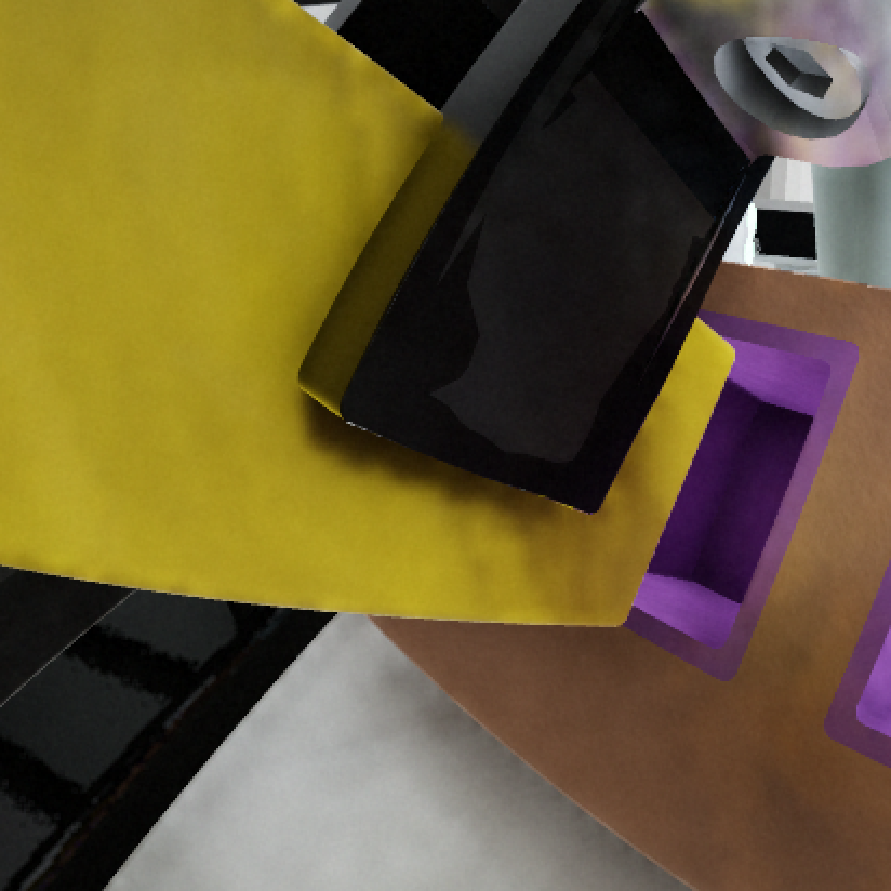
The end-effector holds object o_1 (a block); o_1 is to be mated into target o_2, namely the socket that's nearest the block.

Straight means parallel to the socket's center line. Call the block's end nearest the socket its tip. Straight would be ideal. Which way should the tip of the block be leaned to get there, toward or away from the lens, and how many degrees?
Toward the lens, 6°

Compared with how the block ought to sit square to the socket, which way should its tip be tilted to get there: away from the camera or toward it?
Toward it

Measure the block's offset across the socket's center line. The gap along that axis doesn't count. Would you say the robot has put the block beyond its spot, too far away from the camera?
Yes
